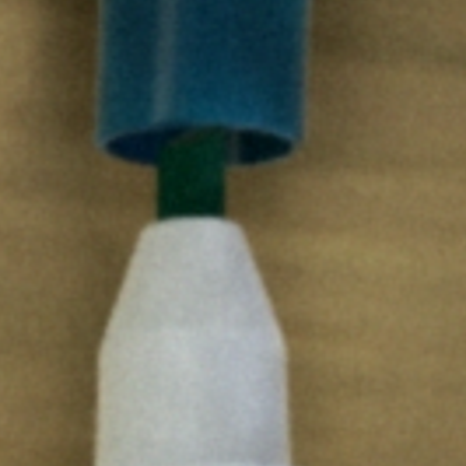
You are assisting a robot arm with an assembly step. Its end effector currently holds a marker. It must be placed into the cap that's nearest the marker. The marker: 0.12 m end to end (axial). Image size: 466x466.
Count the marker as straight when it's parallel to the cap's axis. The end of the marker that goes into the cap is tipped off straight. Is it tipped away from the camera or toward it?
away

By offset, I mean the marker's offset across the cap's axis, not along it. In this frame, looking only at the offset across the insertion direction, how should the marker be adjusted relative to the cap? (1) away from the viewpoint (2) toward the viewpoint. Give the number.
1

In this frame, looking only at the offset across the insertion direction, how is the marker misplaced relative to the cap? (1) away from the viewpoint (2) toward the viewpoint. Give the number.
2

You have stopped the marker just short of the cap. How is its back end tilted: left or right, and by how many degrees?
Right, 2°

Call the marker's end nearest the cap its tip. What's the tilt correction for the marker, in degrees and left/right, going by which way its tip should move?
2° right
